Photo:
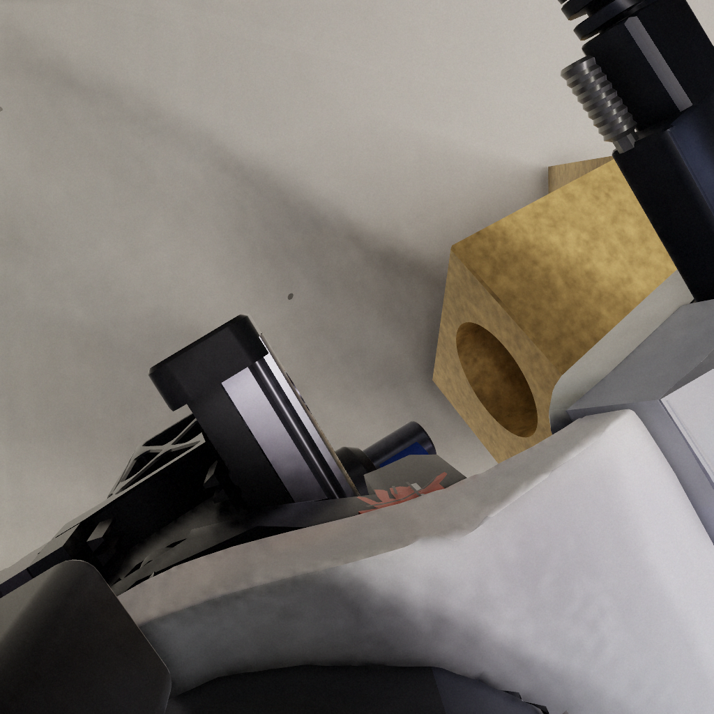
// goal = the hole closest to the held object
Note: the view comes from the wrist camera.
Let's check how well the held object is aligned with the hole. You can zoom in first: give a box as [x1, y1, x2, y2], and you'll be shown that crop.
[350, 270, 590, 510]
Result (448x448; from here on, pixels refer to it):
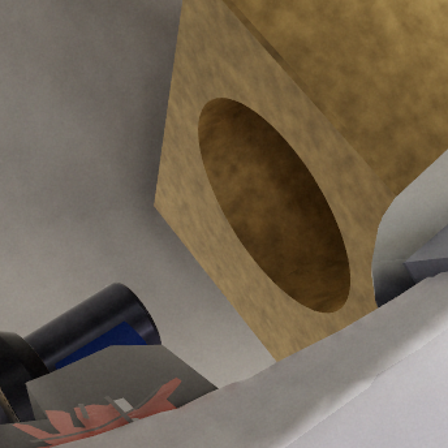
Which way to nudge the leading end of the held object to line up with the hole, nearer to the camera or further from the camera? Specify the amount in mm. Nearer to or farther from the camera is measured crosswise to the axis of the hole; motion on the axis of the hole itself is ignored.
Nearer, 1.5 mm
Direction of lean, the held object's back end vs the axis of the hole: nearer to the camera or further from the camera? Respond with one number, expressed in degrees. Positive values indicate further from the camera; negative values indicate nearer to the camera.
-1
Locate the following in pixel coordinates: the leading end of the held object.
(137, 316)
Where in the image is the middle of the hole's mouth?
(270, 206)
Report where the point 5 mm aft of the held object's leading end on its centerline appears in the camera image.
(103, 337)
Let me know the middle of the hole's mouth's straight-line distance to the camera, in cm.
18.3 cm
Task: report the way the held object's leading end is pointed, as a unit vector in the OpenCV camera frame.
[0.84, -0.48, 0.27]
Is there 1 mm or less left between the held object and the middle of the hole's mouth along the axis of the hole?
No
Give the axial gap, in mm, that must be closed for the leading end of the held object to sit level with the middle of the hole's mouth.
21.8 mm
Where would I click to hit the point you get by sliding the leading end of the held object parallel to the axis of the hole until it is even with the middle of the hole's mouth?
(280, 230)
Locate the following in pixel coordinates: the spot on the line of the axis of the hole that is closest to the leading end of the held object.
(126, 292)
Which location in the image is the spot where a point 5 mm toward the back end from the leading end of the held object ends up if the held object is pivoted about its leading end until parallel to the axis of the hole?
(103, 337)
